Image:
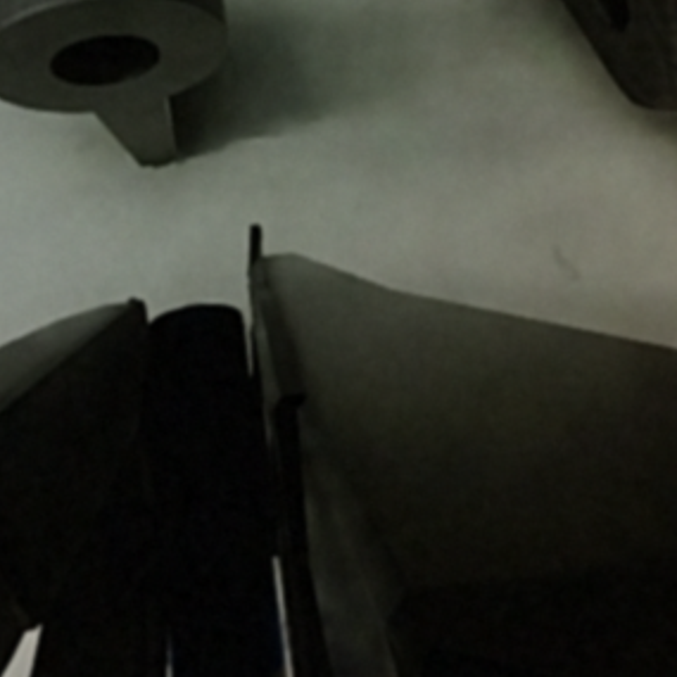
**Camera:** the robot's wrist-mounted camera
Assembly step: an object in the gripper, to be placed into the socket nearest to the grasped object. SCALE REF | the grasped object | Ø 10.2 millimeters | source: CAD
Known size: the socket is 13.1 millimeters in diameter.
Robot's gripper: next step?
Tilt the object's rear end 3 degrees right and 6 degrees away from the camera, pivoting on its leading end. Shift the object 6.3 mm left and 4.3 mm toward the camera. Then guide it straight in.

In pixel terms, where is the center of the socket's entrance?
[105, 61]

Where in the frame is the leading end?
[194, 307]

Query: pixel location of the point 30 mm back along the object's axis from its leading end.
[228, 654]

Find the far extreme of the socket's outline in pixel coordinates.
[110, 84]

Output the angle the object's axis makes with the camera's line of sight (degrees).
74 degrees

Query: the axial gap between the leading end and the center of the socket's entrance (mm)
29.0 mm

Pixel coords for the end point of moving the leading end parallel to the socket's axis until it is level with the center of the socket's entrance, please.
[158, 69]

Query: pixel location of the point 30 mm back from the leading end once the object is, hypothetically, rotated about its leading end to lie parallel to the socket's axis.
[246, 646]
